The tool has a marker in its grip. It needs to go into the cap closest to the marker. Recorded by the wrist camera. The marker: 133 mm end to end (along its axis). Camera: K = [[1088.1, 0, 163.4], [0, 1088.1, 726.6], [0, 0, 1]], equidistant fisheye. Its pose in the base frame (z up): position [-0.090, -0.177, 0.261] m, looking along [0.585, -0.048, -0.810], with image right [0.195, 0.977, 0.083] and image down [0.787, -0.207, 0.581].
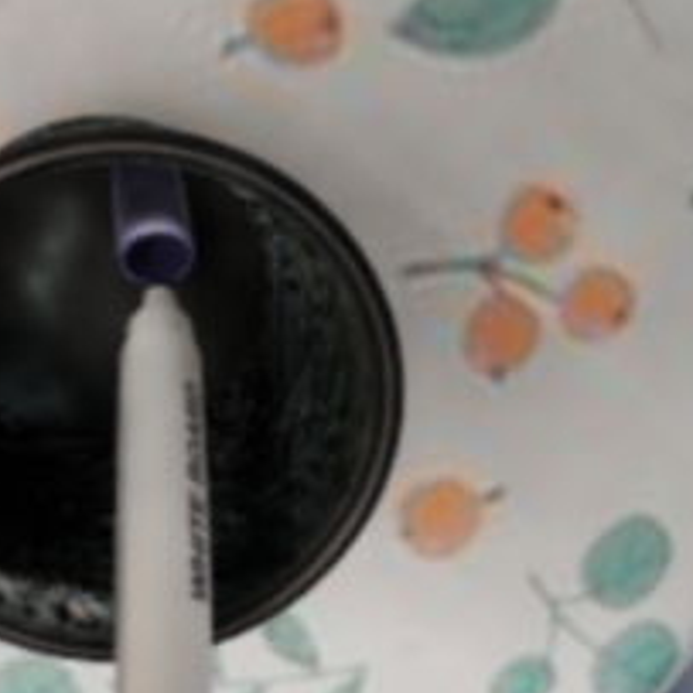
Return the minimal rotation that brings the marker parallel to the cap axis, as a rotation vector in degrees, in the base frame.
[-2, 9, 2]
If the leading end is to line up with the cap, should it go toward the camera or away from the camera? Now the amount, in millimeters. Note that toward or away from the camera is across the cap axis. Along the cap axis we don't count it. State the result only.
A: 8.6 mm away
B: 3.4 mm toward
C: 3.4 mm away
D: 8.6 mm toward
B
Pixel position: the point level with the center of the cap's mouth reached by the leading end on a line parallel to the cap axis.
(157, 270)
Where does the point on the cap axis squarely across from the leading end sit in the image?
(158, 270)
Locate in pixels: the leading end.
(159, 281)
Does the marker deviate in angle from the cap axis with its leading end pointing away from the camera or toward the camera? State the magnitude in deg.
away, 9°
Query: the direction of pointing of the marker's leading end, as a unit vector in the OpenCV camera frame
[-0.01, -0.86, 0.52]
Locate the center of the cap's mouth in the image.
(156, 258)
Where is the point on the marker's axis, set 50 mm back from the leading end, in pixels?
(161, 444)
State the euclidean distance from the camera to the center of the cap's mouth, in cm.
23.3 cm
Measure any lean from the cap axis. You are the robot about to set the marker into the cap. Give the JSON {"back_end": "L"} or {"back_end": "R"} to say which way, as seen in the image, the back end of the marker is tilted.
{"back_end": "L"}
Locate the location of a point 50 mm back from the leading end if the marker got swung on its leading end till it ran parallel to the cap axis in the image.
(183, 471)
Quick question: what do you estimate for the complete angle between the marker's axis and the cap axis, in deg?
10°
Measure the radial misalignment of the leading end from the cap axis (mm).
3.4 mm
